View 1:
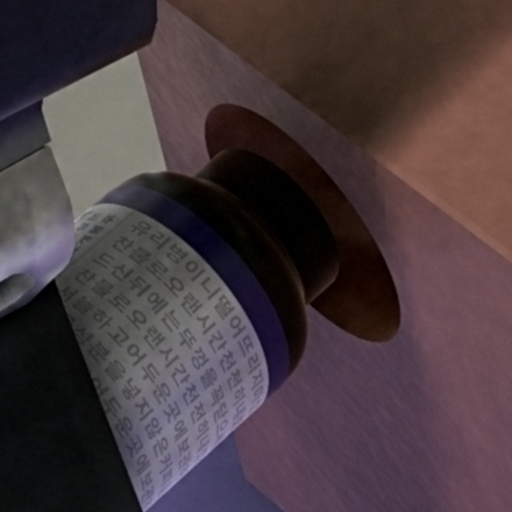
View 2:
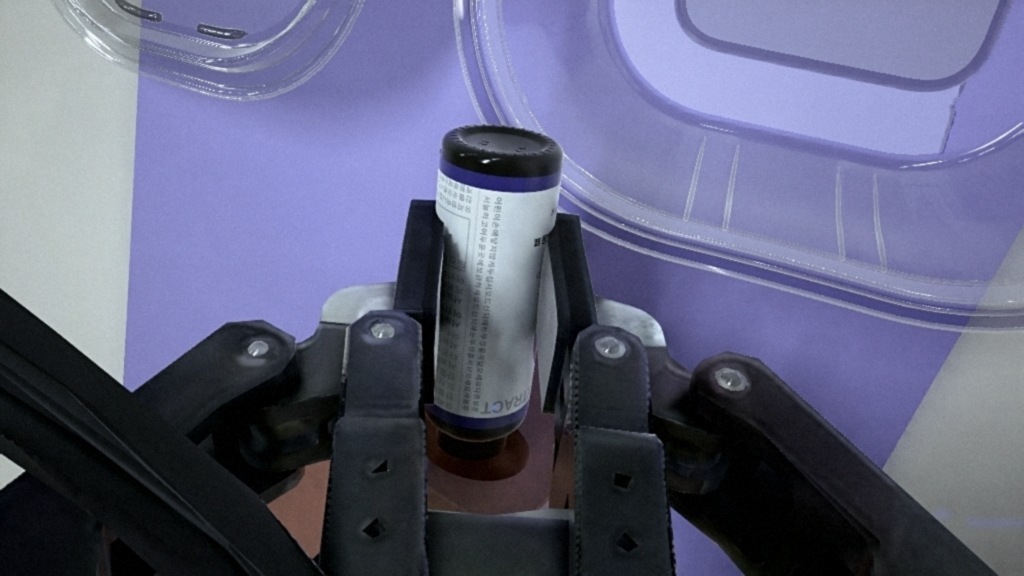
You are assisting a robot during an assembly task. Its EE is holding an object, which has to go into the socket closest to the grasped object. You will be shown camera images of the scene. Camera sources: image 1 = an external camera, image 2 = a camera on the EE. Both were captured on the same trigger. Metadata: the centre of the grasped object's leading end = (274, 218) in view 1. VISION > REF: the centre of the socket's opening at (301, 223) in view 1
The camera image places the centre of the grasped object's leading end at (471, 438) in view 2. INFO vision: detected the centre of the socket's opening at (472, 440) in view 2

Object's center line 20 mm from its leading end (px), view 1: (127, 348)
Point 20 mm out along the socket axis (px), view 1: (139, 349)
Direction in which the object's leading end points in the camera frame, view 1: [0.67, -0.56, 0.49]
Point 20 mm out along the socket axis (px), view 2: (493, 369)
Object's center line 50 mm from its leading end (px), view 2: (493, 236)
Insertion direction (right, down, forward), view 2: [-0.25, 0.87, 0.42]
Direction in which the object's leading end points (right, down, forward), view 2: [-0.11, 0.89, 0.43]
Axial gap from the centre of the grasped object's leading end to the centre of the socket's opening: 2.4 mm
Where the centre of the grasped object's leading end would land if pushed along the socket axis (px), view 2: (468, 446)
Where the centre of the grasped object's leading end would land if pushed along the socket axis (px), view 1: (293, 203)
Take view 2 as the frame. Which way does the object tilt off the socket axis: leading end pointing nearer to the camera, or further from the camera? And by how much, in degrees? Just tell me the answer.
Further, 1°
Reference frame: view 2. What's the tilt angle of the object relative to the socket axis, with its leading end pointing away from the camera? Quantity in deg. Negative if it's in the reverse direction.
1
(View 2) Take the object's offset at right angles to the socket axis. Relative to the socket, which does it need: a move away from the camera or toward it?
away
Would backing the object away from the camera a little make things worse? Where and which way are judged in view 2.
No
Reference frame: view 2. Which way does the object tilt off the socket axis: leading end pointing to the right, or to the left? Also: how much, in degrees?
Right, 8°
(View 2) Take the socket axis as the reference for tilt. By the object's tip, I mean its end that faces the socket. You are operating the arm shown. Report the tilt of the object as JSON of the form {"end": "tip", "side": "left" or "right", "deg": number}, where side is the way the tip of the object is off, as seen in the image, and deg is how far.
{"end": "tip", "side": "right", "deg": 8}
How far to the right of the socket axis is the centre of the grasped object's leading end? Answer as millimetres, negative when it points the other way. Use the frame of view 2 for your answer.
-0.5
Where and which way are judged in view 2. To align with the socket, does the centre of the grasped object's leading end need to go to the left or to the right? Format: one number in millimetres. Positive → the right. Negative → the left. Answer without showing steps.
0.5
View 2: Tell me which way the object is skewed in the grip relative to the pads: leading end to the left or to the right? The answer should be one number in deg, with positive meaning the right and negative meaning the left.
-1
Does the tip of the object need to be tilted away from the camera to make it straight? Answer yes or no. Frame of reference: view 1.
no
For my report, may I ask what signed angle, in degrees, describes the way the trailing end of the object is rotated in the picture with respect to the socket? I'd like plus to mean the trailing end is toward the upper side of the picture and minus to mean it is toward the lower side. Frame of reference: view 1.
-3°
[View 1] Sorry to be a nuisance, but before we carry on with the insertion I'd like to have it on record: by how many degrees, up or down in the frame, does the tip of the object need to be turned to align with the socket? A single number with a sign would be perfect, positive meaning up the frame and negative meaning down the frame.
-3°
